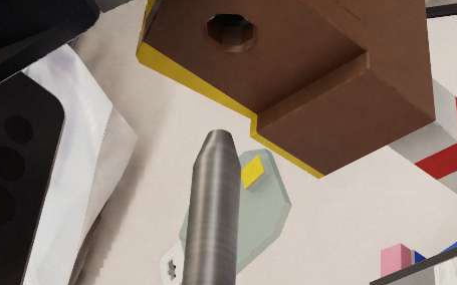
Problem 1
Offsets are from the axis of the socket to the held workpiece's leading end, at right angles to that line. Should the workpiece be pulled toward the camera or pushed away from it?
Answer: pulled
